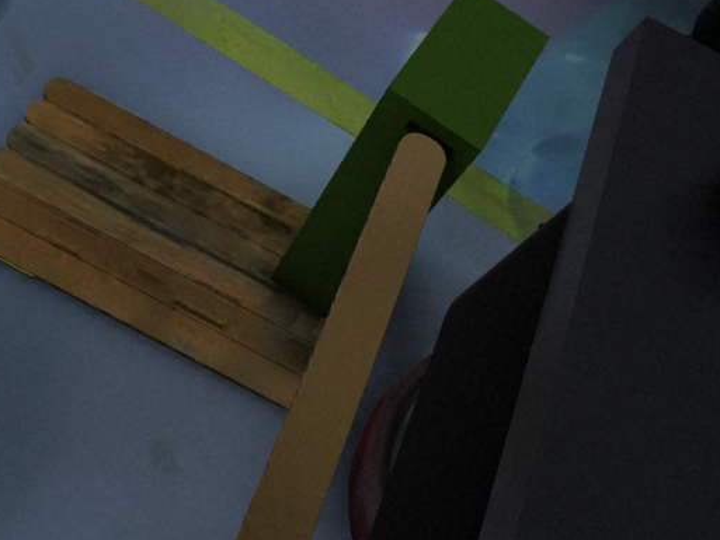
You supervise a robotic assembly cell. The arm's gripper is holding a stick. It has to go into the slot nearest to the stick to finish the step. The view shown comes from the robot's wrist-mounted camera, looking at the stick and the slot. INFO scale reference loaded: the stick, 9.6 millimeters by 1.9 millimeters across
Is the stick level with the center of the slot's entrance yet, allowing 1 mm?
no
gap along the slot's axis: 4.2 mm
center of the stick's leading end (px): [427, 139]
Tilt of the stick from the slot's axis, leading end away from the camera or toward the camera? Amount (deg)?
toward, 1 deg
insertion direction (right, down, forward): [0.48, -0.65, 0.59]
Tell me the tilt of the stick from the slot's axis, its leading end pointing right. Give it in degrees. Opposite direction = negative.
-9
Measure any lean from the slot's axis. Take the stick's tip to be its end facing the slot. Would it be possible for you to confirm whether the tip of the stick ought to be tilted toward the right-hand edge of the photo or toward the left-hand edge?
It ought to be tilted toward the right-hand edge.
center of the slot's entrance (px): [429, 139]
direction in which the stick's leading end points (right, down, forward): [0.34, -0.73, 0.59]
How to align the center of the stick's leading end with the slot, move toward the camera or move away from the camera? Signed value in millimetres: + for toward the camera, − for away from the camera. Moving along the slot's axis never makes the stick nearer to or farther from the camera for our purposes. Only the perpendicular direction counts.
-4.1
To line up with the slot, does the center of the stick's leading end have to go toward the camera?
no
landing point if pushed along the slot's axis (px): [436, 126]
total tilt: 9 deg
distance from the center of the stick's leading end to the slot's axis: 4.1 mm
